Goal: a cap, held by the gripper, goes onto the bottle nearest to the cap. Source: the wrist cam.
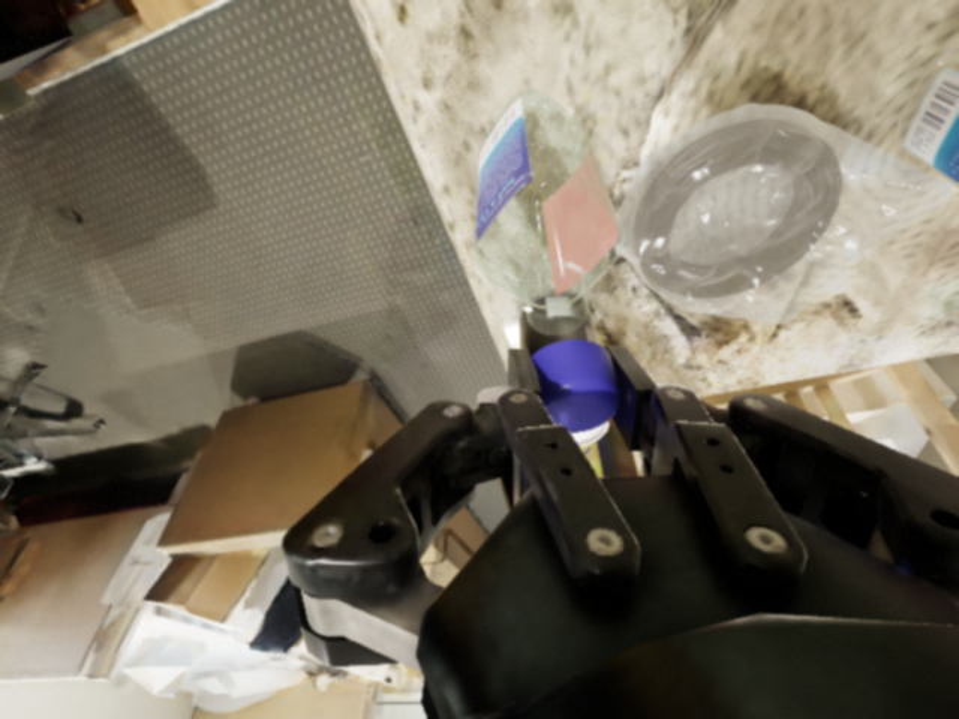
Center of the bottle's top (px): (557, 313)
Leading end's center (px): (567, 368)
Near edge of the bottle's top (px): (554, 289)
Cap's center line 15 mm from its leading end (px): (573, 402)
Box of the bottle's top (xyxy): [527, 289, 589, 335]
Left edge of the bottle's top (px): (527, 318)
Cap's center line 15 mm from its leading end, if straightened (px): (572, 400)
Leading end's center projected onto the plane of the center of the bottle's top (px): (558, 309)
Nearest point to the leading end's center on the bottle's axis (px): (566, 372)
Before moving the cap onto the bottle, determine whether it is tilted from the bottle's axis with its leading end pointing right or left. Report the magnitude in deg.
1.4 deg left
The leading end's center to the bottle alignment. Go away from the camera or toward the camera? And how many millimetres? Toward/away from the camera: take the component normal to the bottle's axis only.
2 mm away
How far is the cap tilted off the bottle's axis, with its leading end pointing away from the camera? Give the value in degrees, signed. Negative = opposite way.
-3.5
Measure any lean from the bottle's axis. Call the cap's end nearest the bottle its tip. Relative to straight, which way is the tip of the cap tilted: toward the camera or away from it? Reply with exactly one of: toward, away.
toward
